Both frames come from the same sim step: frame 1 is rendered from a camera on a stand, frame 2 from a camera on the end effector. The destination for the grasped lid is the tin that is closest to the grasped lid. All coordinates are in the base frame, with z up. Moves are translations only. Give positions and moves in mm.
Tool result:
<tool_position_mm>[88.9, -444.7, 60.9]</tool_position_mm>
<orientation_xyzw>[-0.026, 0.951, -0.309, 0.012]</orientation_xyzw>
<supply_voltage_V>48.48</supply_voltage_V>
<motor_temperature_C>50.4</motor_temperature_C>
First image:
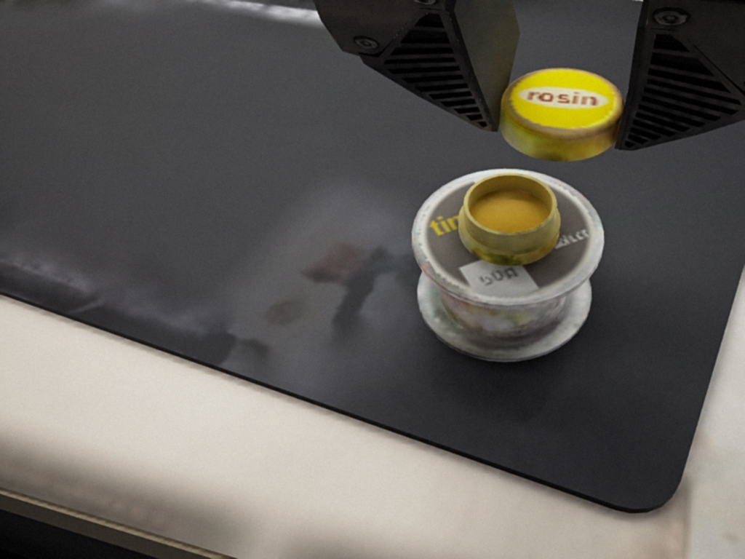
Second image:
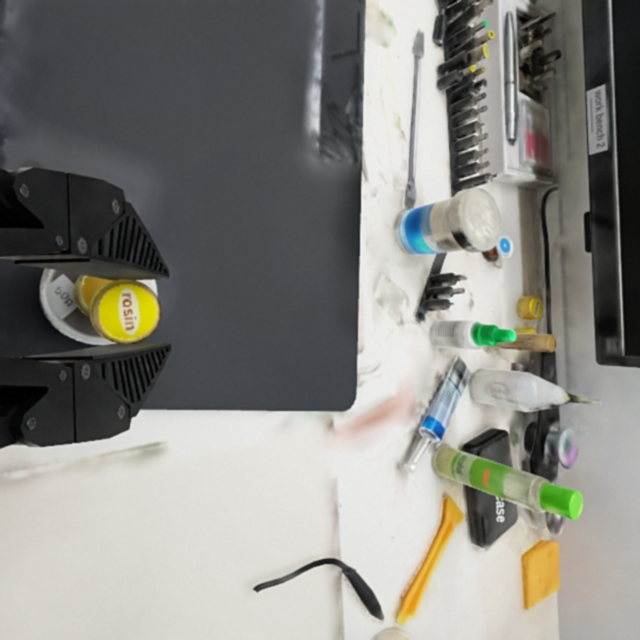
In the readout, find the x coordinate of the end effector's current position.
88.9 mm
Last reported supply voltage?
48.48 V
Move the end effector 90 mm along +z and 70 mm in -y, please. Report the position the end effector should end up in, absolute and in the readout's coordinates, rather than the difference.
[88.9, -514.7, 150.9]
